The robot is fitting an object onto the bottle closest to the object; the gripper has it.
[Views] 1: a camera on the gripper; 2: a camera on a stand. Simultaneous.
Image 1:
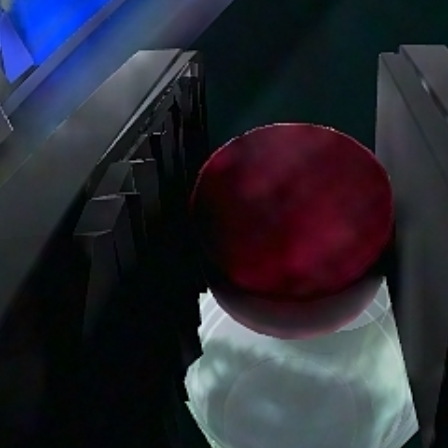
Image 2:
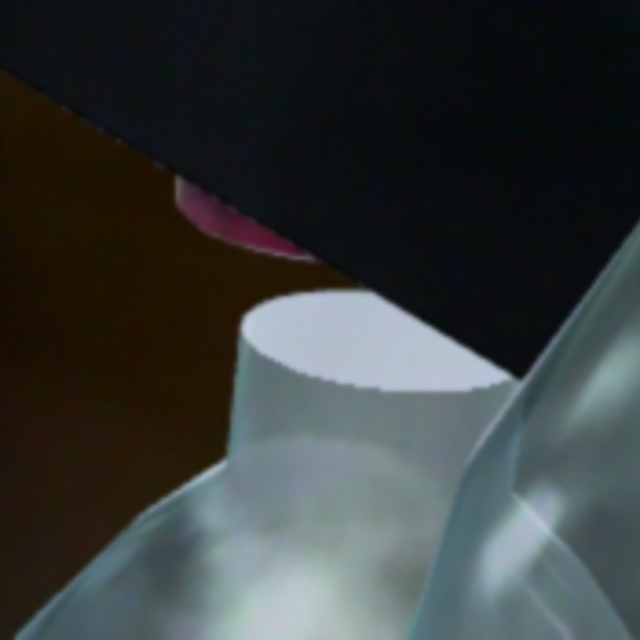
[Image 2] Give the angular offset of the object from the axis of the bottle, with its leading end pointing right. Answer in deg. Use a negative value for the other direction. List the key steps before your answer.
Leading end at [339, 226]
10 mm back along its center line: [352, 98]
If it were straight, that would be at [353, 100]
The difference has a component of 1.8 px left
At about 13.23 px/mm, that's 1.8 / 13.23 = 0.1 mm
Its top leans asin(0.1 / 10) = 1° that way, so its leading end points right
Final answer: 1
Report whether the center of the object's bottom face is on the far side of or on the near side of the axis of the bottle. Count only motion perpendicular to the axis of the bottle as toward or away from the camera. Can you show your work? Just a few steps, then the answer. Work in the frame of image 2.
Image 2: leading end at [339, 226], bottle at [386, 339]
Image 1: leading end at [294, 254], bottle at [330, 262]
Let g be the gap along the axis, d the offset away from image 2's camera, and s the offset to the right in image 2
s ≈ -4.5 mm
In image 2 it looks 8.2 mm out along the axis: 0.94 g + 0.33 d = 8.2
In image 1 it looks -5.1 mm across the axis (right is positive): -0.99 d + 0.15 s = -5.1
Solving: g = 7.2 mm, d = 4.5 mm
Final answer: far side
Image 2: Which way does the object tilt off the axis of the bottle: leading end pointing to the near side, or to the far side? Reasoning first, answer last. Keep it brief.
If it were straight, the object would be seen about 72° from end-on
It's seen about 76° from end-on
Its top leans 76 - 72 = 4° to the far side, so its leading end points to the near side
Final answer: near side
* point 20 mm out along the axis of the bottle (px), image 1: [348, 191]
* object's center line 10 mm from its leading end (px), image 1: [292, 217]
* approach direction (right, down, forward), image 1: [-0.12, 0.56, 0.82]
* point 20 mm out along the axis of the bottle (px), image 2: [415, 87]
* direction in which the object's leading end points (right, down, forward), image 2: [-0.10, 0.97, 0.22]
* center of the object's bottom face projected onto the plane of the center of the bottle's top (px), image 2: [330, 313]
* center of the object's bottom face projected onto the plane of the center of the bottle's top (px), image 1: [291, 276]
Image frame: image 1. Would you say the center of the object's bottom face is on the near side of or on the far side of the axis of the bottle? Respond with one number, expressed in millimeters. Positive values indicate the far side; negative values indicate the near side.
-3.4
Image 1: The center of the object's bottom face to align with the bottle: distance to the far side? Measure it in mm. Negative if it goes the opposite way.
3.4
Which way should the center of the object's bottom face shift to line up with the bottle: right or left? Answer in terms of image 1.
right
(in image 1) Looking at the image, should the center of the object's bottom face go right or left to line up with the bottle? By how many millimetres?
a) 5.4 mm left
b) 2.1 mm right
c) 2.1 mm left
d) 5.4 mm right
d
